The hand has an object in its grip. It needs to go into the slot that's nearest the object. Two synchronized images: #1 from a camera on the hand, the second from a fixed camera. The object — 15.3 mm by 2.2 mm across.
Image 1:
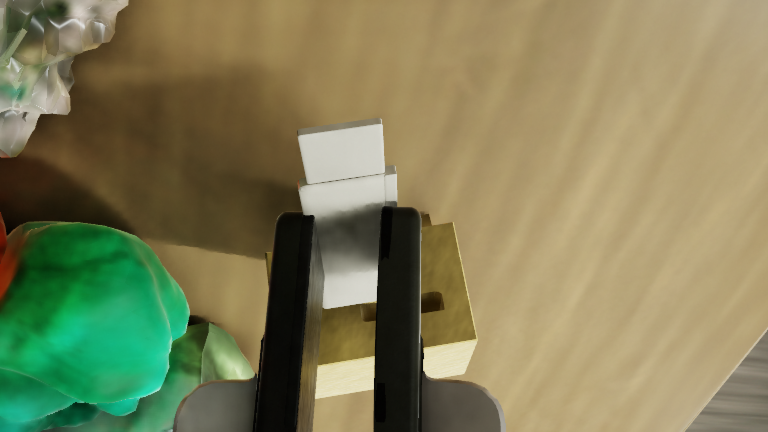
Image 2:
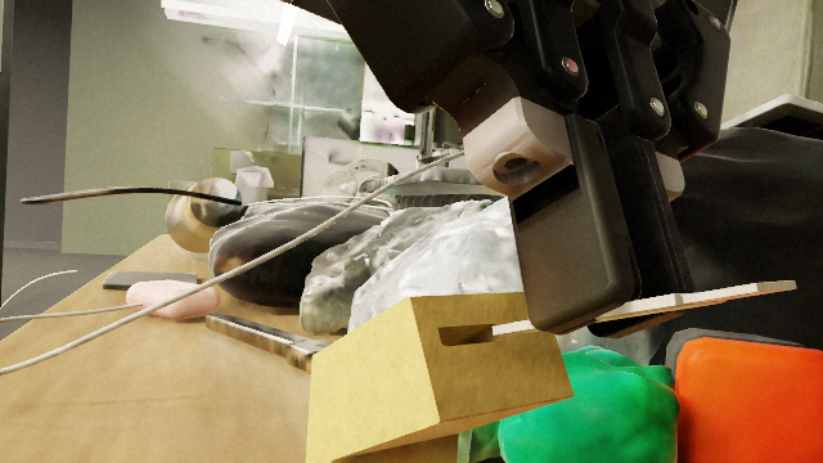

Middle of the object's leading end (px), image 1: (359, 300)
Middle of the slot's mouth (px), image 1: (402, 306)
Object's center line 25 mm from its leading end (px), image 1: (352, 237)
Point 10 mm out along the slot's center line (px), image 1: (401, 294)
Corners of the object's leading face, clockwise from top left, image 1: (321, 301), (396, 289), (398, 299), (322, 310)
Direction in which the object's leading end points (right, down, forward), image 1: [0.02, 0.53, 0.85]
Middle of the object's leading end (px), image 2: (518, 328)
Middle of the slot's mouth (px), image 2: (470, 334)
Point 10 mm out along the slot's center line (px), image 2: (500, 319)
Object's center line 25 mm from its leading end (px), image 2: (610, 313)
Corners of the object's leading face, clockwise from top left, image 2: (491, 326), (542, 321), (543, 331), (492, 336)
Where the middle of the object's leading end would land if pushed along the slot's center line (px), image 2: (499, 337)
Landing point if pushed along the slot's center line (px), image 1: (361, 307)
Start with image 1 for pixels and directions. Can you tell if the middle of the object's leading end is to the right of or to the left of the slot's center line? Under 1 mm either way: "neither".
Left
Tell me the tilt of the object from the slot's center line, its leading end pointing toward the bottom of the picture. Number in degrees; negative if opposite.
11
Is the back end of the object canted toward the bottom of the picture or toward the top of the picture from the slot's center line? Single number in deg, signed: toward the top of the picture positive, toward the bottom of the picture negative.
11
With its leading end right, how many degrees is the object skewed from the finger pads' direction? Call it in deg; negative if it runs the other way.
0
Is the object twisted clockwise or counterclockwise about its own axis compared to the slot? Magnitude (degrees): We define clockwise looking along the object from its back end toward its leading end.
0°
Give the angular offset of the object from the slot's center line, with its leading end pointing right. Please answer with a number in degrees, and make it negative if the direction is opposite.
-1
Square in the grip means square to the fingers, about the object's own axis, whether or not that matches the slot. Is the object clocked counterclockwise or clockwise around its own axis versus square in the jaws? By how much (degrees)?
11° counterclockwise
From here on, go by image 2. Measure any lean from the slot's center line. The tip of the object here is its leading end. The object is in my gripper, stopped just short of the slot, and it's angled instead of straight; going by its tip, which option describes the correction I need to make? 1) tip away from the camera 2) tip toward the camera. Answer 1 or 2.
2
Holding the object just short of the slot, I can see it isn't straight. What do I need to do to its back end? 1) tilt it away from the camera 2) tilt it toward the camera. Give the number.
1
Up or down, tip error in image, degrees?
Up 10°
